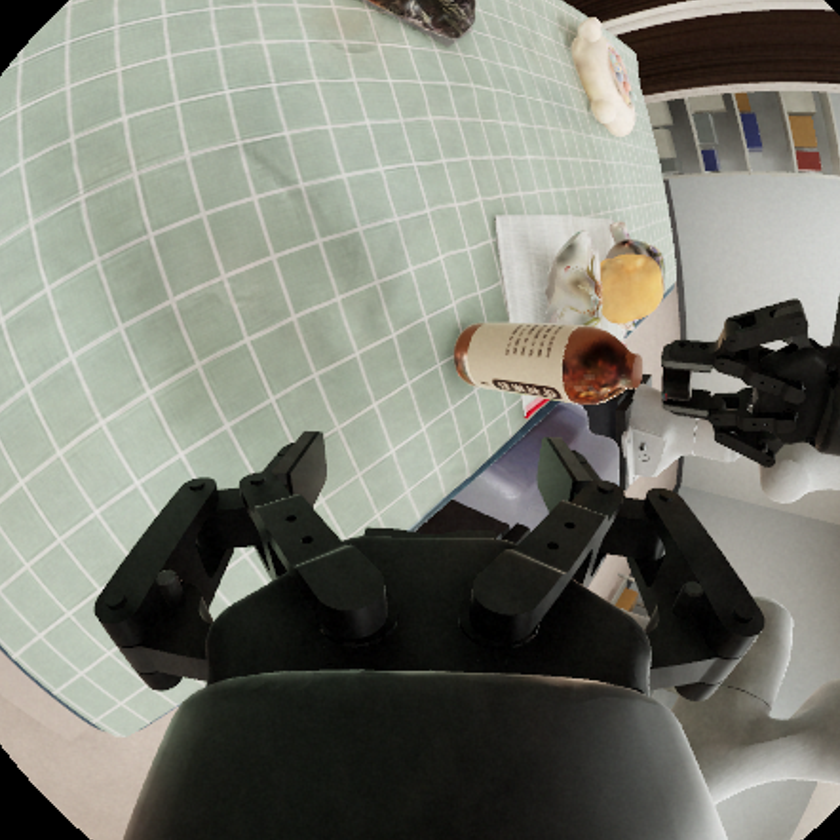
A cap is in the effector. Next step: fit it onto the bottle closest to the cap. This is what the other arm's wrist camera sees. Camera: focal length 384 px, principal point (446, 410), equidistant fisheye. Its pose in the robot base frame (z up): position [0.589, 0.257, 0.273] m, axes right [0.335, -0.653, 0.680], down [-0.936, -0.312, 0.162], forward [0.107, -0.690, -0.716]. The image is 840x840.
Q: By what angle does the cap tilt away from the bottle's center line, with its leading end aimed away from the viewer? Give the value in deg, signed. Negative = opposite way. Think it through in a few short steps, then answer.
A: If it were straight, the cap would be seen about 76° from end-on
It's seen about 82° from end-on
Its back end leans 82 - 76 = 6° away from the viewer, so its leading end points toward the viewer
So: -6
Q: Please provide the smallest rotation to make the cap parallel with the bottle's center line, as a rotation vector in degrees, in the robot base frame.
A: [-5, -5, 0]
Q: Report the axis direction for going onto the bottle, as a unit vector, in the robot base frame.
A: [0.00, 0.00, -1.00]
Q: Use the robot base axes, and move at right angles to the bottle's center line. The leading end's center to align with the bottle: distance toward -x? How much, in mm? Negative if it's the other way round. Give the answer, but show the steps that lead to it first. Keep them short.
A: Move toward the bottom of the picture ≈ -2.1 mm, along [-0.93, -0.36, 0.00]
Move away from the viewer ≈ -2.3 mm, along [0.36, -0.93, 0.00]
x: -2.1 × -0.93 + -2.3 × 0.36 = 1.1 mm
So: -1.1
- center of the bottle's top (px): (637, 371)
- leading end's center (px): (664, 377)
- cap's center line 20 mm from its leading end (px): (690, 380)
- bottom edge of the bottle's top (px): (635, 388)
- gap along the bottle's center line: 22.0 mm
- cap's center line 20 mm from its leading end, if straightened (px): (689, 381)
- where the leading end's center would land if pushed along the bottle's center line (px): (638, 374)
